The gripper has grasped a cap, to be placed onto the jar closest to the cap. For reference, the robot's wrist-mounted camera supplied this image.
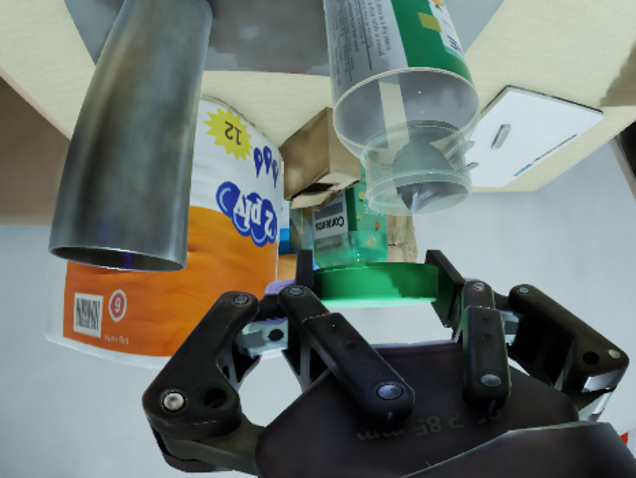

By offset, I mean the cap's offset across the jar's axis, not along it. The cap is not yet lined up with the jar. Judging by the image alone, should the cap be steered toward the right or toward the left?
Toward the right
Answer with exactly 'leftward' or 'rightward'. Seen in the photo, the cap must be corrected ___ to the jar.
rightward
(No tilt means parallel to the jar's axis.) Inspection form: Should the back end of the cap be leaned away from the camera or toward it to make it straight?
The back end should be leaned 2° away from the camera.
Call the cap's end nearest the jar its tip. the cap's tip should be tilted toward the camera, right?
yes
